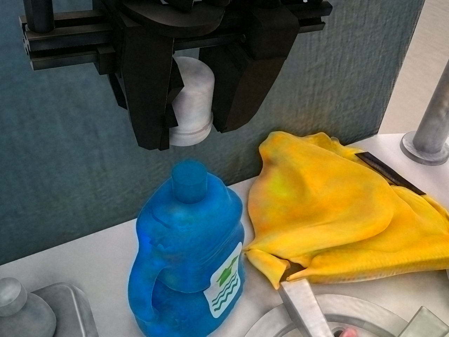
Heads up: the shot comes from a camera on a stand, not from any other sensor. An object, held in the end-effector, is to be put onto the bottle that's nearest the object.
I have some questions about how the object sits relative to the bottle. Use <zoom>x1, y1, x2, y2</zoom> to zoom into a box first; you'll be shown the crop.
<zoom>80, 0, 300, 220</zoom>
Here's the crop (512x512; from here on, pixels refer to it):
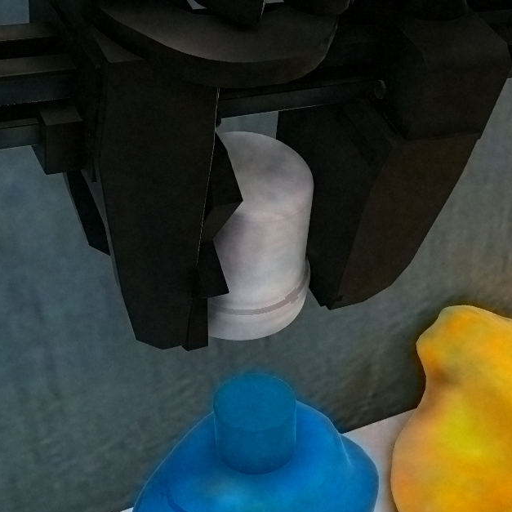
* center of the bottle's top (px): (254, 400)
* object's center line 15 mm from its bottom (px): (242, 217)
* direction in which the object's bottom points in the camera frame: [-0.21, 0.58, 0.78]
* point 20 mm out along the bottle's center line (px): (251, 317)
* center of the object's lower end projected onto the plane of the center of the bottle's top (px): (237, 403)
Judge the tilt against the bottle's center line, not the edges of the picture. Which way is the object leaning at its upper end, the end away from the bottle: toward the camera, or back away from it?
Toward the camera
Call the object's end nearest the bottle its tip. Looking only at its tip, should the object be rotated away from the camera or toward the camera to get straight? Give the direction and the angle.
Toward the camera, 10°
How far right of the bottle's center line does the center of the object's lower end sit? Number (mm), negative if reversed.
-3.2
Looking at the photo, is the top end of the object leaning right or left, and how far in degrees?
Right, 9°
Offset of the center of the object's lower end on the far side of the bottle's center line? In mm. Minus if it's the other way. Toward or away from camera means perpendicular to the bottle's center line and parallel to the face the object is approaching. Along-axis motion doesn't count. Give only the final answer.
-0.7
